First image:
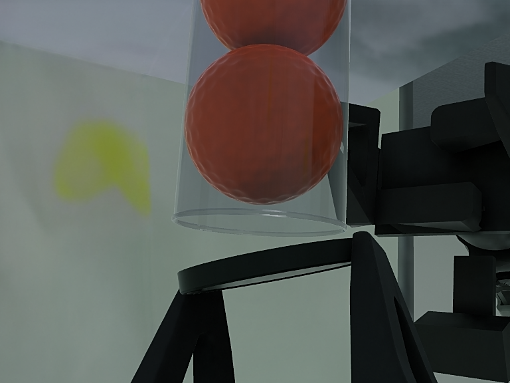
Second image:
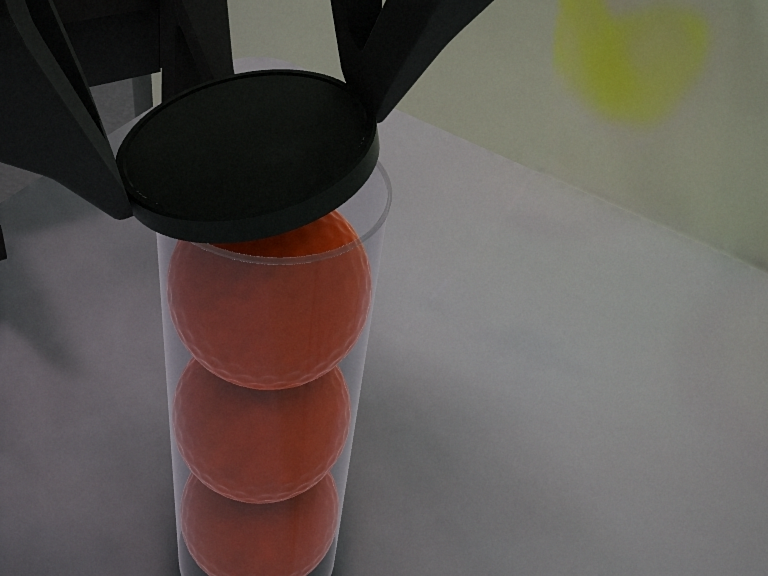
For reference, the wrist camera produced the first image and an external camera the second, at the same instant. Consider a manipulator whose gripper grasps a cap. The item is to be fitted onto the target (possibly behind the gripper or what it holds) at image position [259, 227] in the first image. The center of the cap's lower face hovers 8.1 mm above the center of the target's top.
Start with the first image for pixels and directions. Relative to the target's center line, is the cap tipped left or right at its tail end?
Right

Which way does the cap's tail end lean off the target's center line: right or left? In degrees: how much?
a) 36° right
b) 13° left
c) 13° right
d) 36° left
c

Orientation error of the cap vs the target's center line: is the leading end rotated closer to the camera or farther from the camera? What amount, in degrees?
Farther, 1°

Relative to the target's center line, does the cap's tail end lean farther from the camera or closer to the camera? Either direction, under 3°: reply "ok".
ok

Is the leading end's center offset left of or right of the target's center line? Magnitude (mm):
Right, 3.5 mm

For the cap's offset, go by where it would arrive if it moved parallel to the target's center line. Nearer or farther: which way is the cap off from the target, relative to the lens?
Nearer

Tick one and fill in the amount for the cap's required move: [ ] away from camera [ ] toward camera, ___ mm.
Away from camera, 5.4 mm
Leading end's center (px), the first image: [271, 257]
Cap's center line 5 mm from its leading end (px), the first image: [274, 277]
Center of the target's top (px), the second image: [273, 180]
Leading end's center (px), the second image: [251, 159]
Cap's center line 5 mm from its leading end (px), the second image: [245, 136]
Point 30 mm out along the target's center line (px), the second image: [279, 38]
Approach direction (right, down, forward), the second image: [-0.12, 0.73, 0.67]
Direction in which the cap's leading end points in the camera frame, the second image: [0.12, 0.73, 0.68]
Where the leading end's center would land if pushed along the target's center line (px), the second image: [250, 195]
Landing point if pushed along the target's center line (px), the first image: [272, 225]
